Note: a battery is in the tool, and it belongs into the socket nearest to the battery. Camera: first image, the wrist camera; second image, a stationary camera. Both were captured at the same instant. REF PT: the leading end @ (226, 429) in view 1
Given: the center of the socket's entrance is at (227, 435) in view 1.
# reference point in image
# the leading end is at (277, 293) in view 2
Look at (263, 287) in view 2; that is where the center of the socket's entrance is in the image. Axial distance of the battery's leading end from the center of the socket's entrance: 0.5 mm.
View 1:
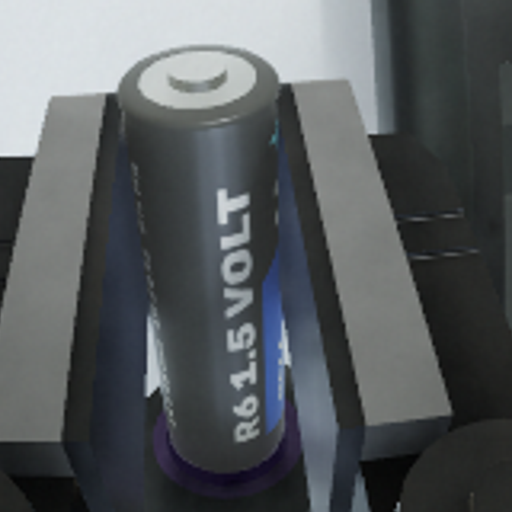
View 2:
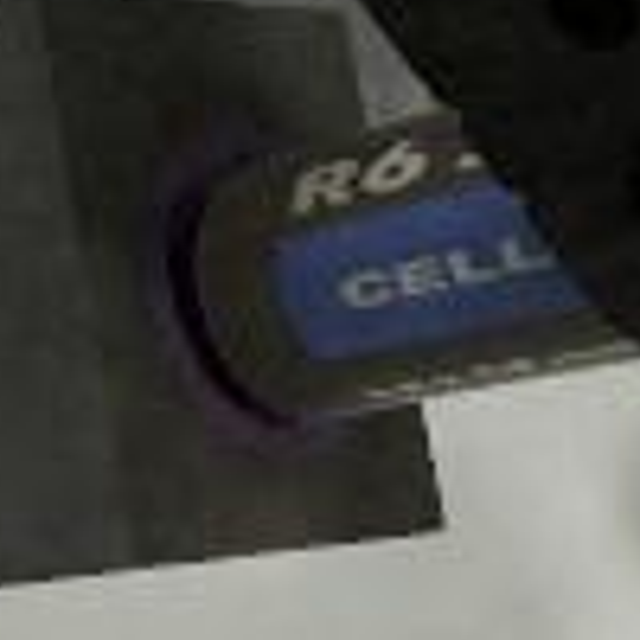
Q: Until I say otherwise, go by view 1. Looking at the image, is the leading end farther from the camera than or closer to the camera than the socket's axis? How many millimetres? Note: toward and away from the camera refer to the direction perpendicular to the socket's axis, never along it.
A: 0.6 mm farther

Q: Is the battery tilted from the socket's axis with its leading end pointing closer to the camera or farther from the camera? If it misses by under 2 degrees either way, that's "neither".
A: neither
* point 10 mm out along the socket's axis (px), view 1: (223, 383)
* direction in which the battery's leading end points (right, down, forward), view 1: [0.04, 0.84, 0.54]
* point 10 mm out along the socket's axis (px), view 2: (424, 248)
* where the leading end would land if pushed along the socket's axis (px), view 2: (270, 294)
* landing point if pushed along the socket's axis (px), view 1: (226, 431)
